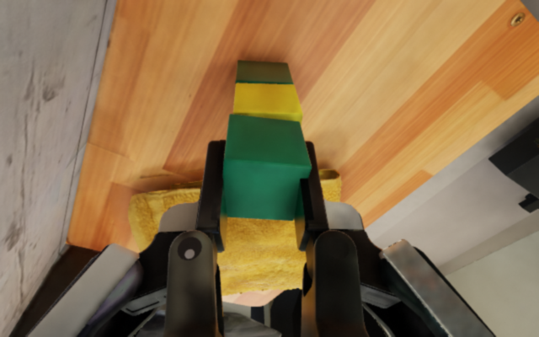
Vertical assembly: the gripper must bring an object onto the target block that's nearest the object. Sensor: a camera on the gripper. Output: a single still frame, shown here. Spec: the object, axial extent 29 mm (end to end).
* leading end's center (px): (260, 145)
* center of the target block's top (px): (266, 142)
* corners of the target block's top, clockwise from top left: (232, 112), (303, 113), (295, 166), (234, 166)
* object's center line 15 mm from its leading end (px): (261, 168)
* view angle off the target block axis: 36°
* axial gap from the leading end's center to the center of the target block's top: 0.3 cm
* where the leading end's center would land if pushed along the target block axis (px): (260, 142)
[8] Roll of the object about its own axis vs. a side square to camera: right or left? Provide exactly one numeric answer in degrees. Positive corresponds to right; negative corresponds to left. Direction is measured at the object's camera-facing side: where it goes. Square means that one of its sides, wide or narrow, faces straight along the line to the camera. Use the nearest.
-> 10
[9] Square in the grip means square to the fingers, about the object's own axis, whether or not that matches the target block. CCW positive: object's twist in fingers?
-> -7°
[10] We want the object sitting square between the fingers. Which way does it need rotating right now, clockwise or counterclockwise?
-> It needs rotating counterclockwise, by 7°.
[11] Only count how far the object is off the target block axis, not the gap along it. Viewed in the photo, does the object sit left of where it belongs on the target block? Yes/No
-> Yes
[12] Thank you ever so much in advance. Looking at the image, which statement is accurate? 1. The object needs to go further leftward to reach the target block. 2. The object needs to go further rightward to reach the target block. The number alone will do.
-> 2
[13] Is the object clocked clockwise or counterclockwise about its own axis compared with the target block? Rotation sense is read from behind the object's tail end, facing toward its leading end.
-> clockwise
